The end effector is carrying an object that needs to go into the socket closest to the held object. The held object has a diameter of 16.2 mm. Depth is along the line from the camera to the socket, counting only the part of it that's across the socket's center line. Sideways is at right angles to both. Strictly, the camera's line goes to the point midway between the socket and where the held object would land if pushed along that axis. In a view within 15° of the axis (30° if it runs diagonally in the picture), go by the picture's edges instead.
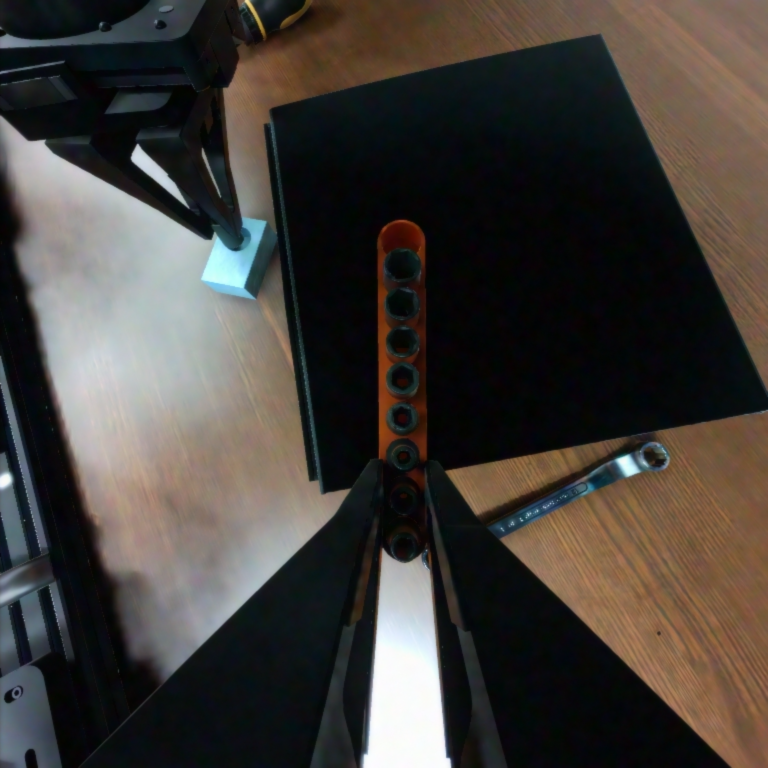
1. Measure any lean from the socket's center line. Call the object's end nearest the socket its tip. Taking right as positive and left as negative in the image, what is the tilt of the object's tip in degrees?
-8°

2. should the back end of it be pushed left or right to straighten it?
left

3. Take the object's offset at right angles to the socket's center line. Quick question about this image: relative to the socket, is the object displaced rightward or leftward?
It's displaced leftward.

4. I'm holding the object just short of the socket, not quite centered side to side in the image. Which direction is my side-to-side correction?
Rightward.

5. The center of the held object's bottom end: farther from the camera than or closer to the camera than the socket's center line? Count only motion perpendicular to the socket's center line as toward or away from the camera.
closer

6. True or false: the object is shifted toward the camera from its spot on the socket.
True

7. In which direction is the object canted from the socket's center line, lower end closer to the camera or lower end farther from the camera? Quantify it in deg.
closer, 9 degrees
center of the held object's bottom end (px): [234, 241]
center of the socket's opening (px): [237, 239]
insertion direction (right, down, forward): [0.07, 0.18, 0.98]
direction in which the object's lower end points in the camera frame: [0.06, 0.39, 0.92]
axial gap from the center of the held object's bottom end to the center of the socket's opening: 0.4 cm
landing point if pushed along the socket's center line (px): [237, 244]
